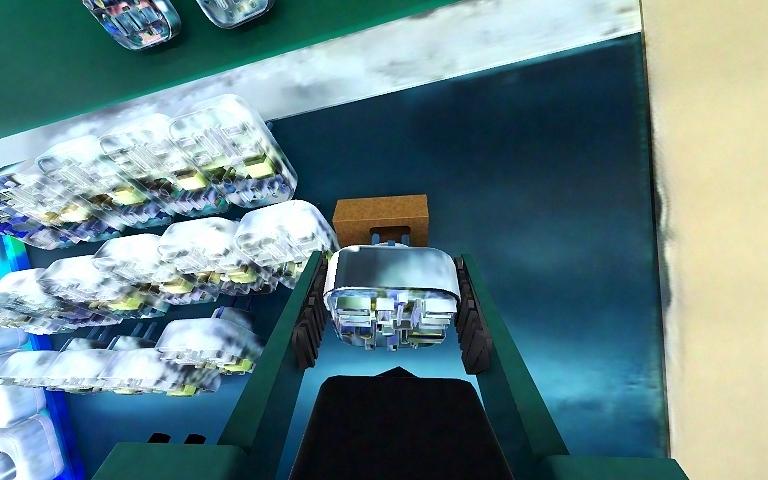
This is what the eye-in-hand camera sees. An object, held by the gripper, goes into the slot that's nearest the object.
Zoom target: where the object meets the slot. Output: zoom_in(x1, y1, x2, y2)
zoom_in(300, 210, 460, 370)
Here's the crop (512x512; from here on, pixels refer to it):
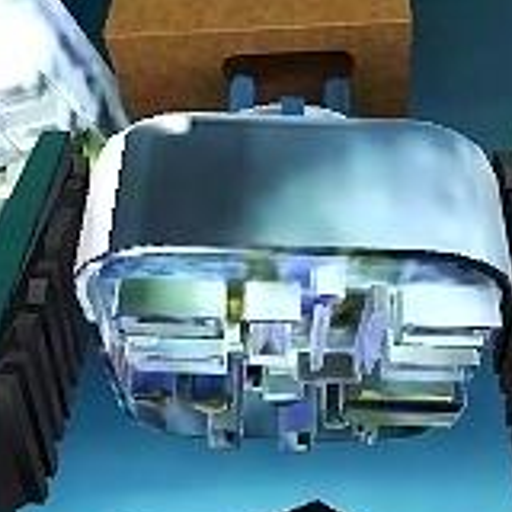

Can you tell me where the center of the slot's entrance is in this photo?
(288, 67)

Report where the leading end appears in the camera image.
(289, 79)

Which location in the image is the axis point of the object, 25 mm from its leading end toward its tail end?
(288, 185)

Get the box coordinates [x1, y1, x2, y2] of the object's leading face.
[233, 70, 346, 87]

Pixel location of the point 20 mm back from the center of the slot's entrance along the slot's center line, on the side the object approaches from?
(286, 142)

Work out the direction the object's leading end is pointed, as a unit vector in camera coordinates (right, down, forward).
[0.02, -0.79, 0.61]

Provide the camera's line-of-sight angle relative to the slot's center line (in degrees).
44

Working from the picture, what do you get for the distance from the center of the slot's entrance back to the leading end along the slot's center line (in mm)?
1.1

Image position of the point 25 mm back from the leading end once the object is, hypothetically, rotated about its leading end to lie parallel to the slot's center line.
(286, 175)

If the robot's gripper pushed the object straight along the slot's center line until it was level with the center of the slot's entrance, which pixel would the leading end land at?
(289, 75)

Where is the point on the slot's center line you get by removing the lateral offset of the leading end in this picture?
(288, 71)

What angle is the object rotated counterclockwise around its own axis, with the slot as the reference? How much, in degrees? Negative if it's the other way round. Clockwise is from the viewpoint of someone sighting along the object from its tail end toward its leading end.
-7

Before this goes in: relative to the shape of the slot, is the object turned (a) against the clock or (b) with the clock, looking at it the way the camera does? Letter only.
b

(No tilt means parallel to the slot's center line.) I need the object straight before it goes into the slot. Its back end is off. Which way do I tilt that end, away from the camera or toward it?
Toward the camera.

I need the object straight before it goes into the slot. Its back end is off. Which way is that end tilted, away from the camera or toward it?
Away from the camera.

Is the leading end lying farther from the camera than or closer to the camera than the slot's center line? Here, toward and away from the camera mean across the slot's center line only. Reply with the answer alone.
Farther
